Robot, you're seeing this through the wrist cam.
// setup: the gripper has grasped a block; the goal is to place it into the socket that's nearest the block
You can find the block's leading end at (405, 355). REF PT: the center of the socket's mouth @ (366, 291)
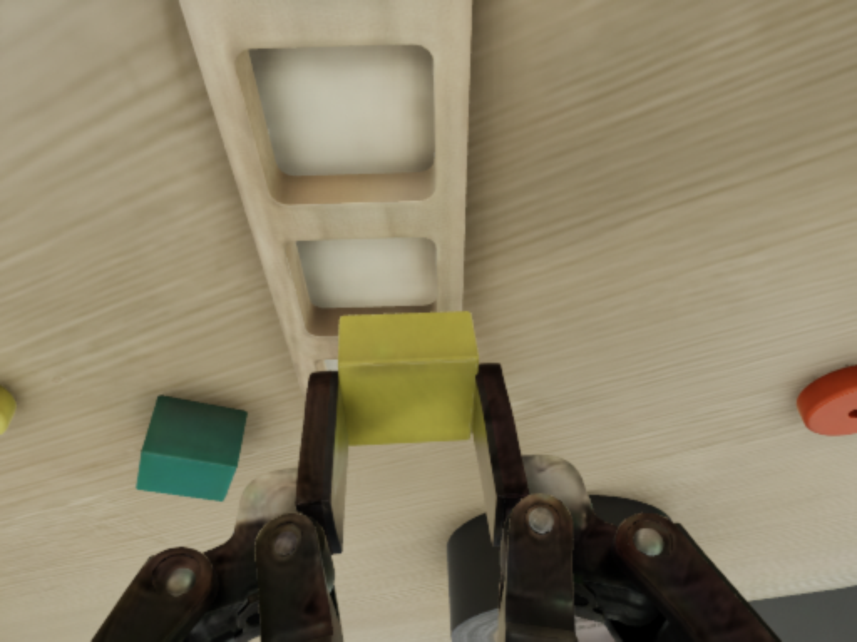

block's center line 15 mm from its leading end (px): (408, 400)

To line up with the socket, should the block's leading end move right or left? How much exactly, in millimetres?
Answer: left, 10.9 mm

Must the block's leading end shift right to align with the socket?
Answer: no
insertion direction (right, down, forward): [-0.02, -0.76, 0.64]
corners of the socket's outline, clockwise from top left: (282, 241), (436, 237), (437, 333), (307, 337)
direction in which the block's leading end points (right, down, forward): [-0.08, -0.68, 0.73]

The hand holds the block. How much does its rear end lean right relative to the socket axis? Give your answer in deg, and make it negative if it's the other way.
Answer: 3

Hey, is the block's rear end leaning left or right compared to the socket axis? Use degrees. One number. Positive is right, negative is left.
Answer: 3

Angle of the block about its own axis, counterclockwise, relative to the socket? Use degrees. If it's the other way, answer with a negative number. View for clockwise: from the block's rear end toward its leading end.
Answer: -2
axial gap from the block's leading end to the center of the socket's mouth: 22.5 mm

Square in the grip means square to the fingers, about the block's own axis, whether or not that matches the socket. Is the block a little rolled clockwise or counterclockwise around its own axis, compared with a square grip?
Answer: clockwise
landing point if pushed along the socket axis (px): (405, 291)
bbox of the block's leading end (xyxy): [339, 308, 471, 397]
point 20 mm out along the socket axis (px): (363, 348)

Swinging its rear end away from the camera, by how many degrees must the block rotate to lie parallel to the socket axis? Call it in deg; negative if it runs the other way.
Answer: 7

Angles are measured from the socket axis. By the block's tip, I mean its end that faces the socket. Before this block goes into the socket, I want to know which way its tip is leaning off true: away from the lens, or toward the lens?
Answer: Away from the lens
